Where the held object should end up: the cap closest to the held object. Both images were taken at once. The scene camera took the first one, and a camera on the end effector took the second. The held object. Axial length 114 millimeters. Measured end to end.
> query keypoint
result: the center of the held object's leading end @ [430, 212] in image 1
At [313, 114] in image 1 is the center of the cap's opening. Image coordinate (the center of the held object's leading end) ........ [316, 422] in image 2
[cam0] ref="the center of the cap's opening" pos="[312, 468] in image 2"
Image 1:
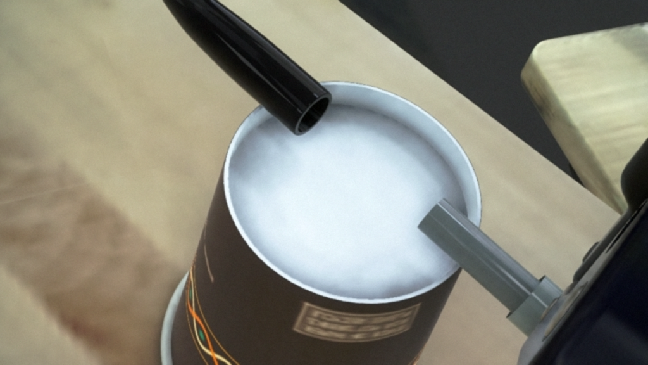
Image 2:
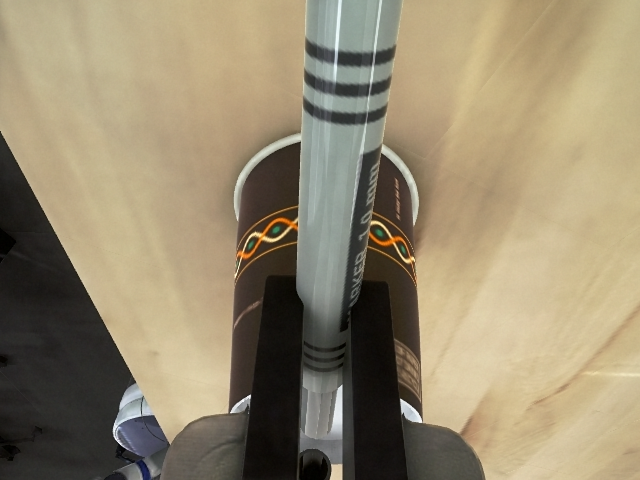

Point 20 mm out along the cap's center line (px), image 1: [377, 170]
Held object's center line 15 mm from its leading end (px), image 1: [483, 259]
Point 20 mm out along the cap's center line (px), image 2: [315, 443]
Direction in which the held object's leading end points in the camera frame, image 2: [-0.05, 0.75, 0.66]
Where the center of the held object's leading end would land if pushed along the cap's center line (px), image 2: [310, 468]
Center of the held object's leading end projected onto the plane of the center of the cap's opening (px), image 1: [315, 112]
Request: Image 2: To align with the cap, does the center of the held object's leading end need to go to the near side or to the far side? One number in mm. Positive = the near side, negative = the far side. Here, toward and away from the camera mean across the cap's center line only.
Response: 0
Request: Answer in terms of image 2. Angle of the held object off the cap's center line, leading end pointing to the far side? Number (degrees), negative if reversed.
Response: -2
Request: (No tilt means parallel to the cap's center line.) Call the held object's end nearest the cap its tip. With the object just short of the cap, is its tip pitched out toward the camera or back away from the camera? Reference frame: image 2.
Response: Out toward the camera
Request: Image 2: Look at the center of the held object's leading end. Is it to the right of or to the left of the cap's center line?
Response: Left
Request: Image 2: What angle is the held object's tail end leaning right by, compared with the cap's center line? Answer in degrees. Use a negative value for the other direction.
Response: -1
